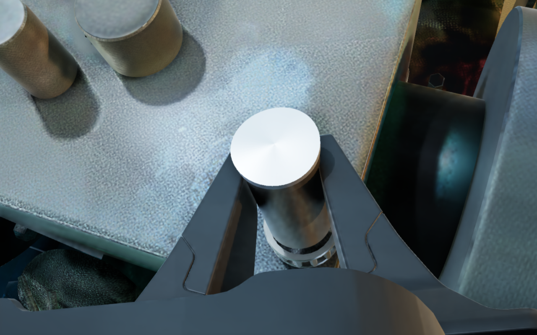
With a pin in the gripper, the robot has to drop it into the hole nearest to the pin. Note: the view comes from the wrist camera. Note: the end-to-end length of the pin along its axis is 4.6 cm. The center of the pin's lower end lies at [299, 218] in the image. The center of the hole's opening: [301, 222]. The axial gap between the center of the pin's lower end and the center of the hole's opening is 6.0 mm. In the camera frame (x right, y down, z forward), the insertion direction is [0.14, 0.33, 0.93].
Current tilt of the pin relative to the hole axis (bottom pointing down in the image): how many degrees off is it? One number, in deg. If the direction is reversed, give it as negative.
9
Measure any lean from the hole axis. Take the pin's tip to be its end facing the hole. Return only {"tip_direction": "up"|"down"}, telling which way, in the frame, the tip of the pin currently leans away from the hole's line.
{"tip_direction": "down"}
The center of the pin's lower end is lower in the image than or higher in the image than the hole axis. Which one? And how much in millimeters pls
0 mm
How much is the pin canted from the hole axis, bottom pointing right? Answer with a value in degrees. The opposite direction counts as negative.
3
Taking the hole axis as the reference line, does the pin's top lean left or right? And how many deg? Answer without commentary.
Left, 3 degrees
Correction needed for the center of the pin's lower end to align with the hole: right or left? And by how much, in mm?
0 mm
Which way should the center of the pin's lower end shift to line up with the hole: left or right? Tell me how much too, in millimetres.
0 mm
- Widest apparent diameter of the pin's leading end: 64 px
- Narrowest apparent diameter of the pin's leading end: 59 px
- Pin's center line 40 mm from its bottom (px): [278, 156]
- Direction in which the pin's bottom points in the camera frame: [0.18, 0.47, 0.87]
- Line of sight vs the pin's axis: 24 degrees
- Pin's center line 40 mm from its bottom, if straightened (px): [286, 178]
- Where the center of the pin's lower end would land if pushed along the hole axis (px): [301, 223]
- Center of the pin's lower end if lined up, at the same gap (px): [299, 218]
